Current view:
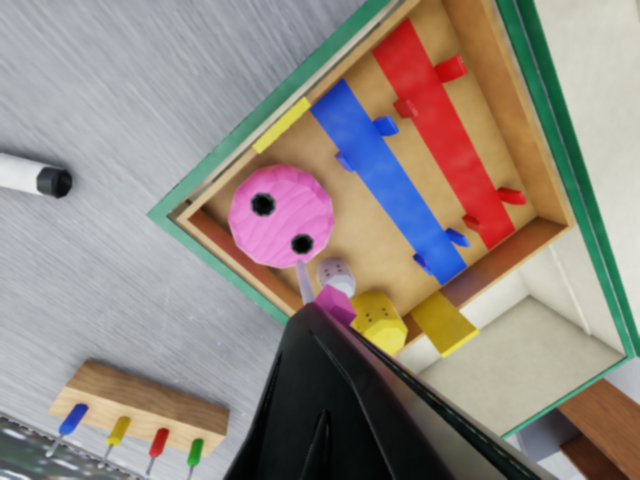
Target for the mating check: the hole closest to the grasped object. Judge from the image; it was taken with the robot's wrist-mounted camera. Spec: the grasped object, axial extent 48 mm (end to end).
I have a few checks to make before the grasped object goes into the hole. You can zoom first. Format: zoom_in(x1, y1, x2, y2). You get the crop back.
zoom_in(240, 210, 340, 310)
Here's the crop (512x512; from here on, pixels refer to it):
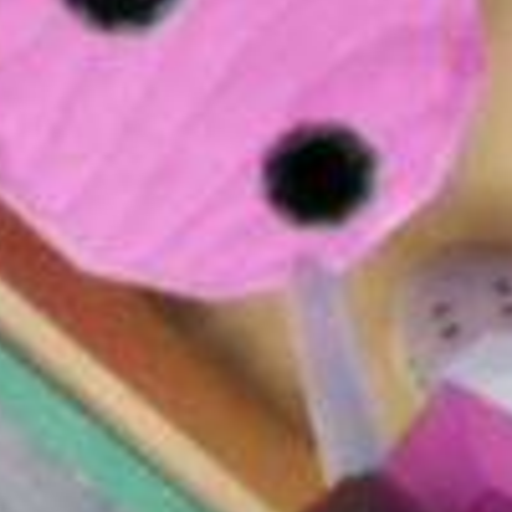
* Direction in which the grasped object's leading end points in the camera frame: [-0.19, -0.35, 0.92]
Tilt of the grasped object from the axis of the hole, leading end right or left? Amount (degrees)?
2 degrees left
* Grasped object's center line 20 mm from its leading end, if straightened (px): (326, 393)
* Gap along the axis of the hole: 8.3 mm
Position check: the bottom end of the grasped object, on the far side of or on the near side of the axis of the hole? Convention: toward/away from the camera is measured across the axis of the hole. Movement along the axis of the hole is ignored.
Far side
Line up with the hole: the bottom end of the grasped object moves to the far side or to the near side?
Near side
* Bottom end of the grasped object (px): (301, 260)
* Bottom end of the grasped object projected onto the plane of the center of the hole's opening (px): (293, 217)
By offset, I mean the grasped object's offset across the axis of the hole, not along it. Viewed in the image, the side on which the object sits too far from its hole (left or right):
Left
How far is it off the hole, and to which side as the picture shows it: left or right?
2.9 mm to the left
